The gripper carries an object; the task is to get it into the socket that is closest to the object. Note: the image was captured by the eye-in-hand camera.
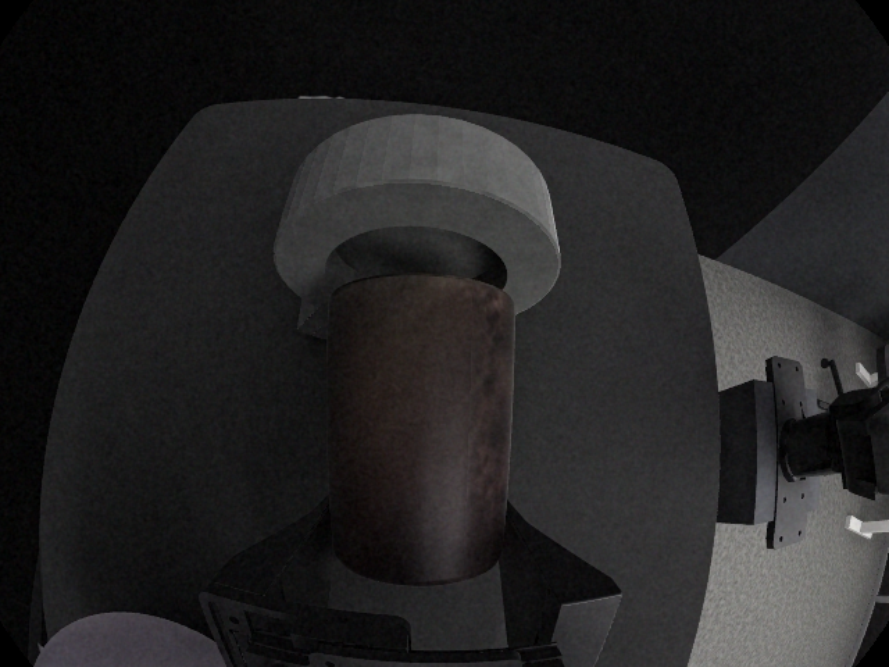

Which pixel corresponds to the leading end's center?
(421, 307)
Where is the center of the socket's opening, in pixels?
(415, 281)
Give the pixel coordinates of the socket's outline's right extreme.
(505, 286)
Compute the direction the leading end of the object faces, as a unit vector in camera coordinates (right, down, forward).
[0.01, -0.97, 0.22]
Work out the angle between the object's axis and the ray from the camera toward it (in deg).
73°
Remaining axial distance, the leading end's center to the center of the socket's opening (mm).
12.1 mm
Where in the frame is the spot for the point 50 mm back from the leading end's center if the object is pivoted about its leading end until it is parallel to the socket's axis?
(417, 422)
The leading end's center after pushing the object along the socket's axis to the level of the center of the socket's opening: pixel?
(422, 282)
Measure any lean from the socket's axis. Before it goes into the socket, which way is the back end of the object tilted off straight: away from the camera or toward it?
The back end is tilted 7° away from the camera.
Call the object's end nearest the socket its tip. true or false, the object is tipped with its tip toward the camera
true
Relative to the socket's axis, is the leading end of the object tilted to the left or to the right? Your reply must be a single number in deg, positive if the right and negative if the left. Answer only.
-1
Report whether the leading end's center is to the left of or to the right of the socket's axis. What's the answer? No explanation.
Right
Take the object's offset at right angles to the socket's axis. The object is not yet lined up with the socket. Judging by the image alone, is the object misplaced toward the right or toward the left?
Toward the right
